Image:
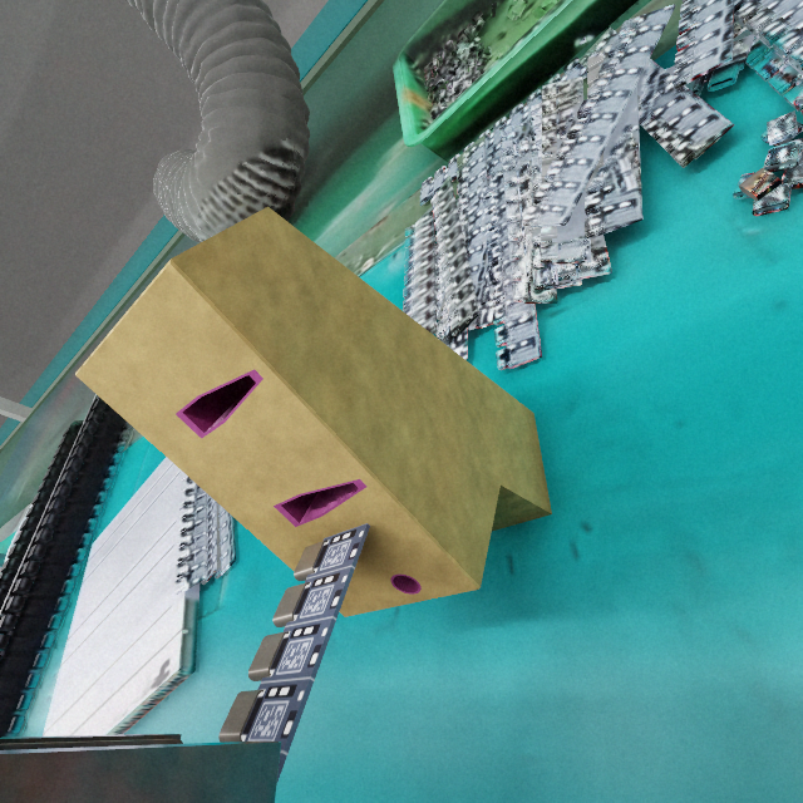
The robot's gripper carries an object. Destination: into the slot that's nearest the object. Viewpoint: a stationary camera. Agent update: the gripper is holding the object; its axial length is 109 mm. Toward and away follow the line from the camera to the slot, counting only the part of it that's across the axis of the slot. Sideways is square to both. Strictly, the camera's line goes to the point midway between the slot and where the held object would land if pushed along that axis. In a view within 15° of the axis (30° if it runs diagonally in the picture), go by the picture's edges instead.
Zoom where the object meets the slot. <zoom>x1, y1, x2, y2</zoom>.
<zoom>160, 440, 500, 780</zoom>
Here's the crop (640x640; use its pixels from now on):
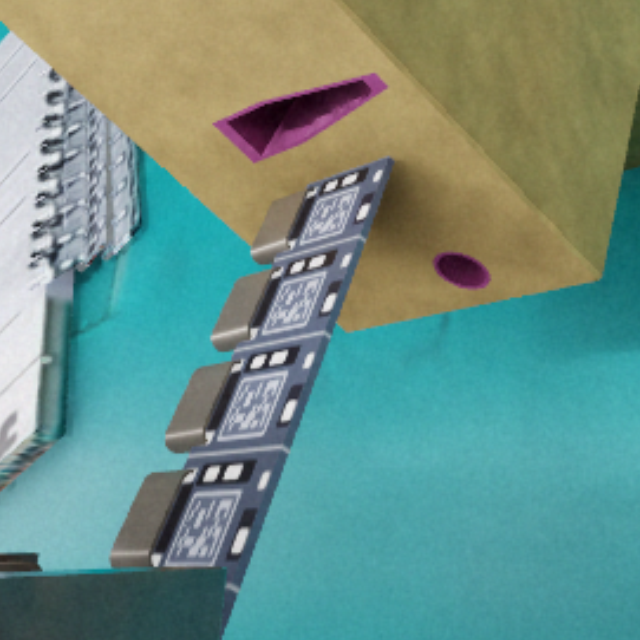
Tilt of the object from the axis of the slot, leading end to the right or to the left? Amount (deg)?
4 deg left
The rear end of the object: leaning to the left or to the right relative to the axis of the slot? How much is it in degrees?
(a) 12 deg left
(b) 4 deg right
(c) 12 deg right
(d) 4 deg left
b
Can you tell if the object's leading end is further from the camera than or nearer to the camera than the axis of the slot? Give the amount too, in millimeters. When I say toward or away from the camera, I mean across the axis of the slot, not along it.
7 mm further
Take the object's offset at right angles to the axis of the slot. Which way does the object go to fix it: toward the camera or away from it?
Toward the camera, 7 mm.
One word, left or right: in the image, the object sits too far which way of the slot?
right
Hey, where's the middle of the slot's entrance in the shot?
[302, 114]
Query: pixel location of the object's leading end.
[337, 176]
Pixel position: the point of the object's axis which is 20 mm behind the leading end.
[275, 331]
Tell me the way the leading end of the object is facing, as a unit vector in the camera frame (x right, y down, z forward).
[0.24, -0.62, 0.75]
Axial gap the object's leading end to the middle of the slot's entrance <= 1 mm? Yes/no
yes
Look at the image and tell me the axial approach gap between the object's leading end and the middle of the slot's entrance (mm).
1
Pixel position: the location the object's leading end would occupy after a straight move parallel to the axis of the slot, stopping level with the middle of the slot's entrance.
[339, 173]
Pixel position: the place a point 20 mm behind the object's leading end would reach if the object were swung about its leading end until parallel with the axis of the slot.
[264, 323]
